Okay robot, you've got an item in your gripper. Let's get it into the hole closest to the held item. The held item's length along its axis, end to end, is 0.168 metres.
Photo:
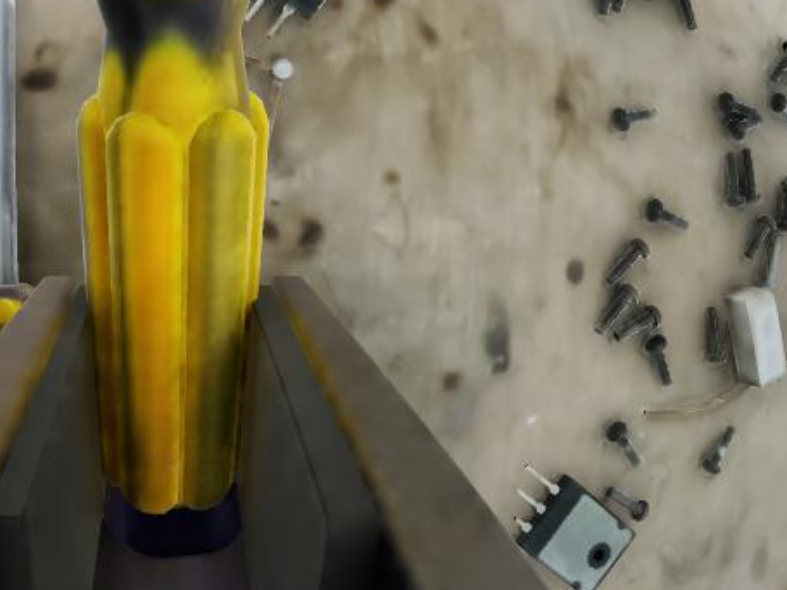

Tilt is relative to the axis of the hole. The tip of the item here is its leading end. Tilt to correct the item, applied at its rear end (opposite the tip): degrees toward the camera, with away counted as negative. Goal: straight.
-4.7°
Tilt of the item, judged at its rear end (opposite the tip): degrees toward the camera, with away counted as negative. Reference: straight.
4.7°
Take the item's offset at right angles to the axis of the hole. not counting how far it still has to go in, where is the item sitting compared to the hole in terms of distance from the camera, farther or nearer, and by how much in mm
farther, 1.7 mm
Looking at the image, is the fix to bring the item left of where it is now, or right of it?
The fix is to bring it right.
